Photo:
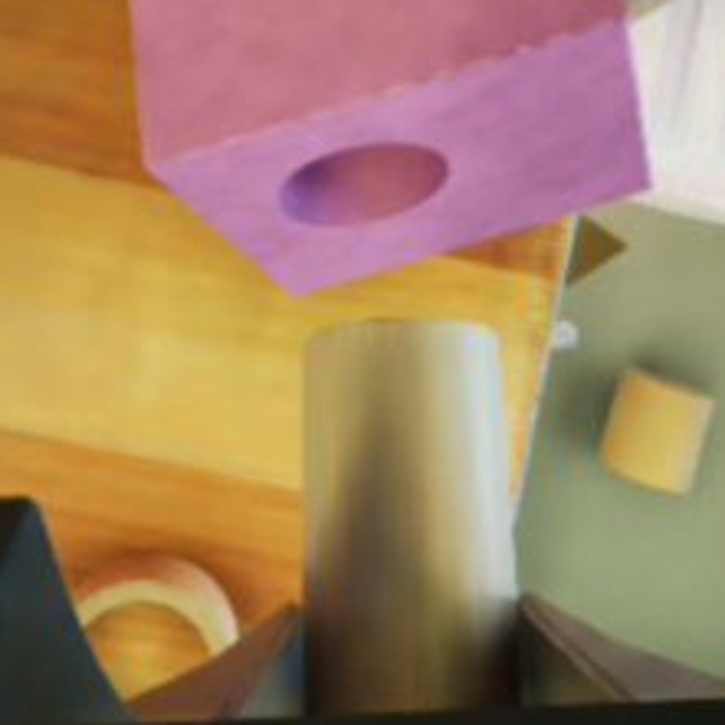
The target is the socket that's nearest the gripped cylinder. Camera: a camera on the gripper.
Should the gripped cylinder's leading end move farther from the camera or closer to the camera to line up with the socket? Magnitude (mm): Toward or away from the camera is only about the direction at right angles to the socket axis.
Farther, 11.9 mm
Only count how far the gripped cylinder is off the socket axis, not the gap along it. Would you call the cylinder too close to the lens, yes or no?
Yes
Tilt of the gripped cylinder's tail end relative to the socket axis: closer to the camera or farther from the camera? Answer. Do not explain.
Farther
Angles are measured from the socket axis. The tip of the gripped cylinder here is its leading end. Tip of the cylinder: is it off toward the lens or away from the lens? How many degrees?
Toward the lens, 6°
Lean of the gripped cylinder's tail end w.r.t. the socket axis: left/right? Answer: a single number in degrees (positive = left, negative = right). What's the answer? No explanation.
10
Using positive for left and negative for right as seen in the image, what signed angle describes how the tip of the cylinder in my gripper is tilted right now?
-10°
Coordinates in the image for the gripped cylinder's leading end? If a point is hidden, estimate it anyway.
(400, 337)
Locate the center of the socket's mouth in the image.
(363, 186)
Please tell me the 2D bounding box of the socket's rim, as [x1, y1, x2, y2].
[276, 142, 448, 225]
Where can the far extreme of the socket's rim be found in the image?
(371, 221)
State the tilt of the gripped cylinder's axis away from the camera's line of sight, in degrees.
78°
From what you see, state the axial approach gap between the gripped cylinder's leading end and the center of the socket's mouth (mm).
31.2 mm
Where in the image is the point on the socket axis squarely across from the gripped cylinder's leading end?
(399, 361)
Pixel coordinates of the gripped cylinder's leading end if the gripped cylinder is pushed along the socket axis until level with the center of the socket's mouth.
(362, 154)
